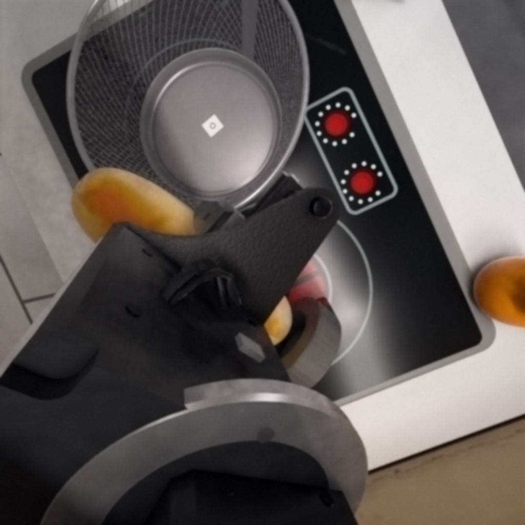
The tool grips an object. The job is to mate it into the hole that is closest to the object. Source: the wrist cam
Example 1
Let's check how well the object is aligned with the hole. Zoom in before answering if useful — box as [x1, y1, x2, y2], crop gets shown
[40, 200, 350, 510]
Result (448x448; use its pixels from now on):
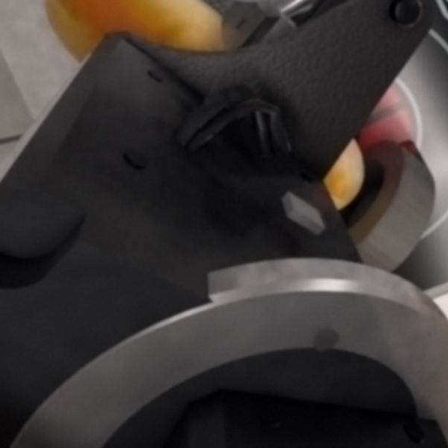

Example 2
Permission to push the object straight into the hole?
Yes. It's lined up and straight, so push it straight in.
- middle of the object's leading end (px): x=350, y=192
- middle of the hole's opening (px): x=353, y=195
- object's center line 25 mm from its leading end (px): x=294, y=149
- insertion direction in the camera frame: [0.74, 0.61, 0.27]
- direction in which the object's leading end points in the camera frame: [0.74, 0.61, 0.28]
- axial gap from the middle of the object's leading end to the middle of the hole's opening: 1.4 mm
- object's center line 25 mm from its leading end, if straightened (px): x=293, y=148
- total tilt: 0.5°
